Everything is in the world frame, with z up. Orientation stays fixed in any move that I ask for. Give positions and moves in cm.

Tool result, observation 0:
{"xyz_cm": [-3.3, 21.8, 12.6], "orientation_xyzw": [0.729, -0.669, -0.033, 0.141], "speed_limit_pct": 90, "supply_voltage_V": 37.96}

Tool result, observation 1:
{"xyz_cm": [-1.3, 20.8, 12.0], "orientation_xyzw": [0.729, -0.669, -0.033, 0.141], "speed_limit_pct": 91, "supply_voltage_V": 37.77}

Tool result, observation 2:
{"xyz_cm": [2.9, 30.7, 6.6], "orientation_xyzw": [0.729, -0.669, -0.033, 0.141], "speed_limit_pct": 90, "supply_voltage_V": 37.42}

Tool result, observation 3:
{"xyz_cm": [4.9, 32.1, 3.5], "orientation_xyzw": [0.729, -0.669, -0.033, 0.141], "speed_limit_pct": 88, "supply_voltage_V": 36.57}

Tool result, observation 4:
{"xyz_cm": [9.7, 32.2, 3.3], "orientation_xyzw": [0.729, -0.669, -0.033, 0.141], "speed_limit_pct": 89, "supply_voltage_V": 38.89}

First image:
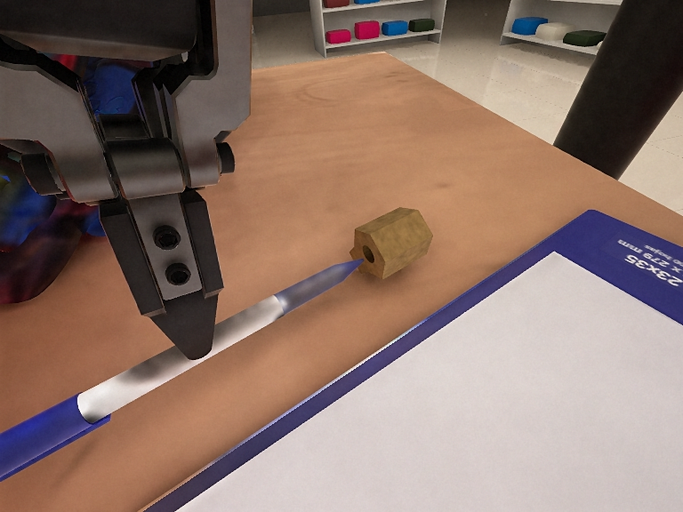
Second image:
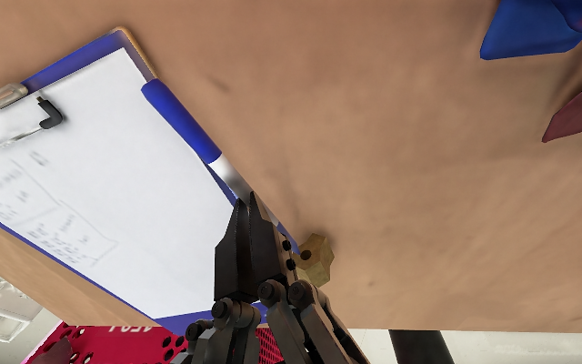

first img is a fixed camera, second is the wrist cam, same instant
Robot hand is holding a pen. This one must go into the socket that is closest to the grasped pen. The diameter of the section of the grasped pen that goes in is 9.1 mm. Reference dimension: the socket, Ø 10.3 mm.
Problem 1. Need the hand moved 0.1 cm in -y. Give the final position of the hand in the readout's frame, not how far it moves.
[9.7, 32.1, 3.3]
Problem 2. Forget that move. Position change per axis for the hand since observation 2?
[6.8, 1.5, -3.3]
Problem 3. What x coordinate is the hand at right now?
9.7 cm
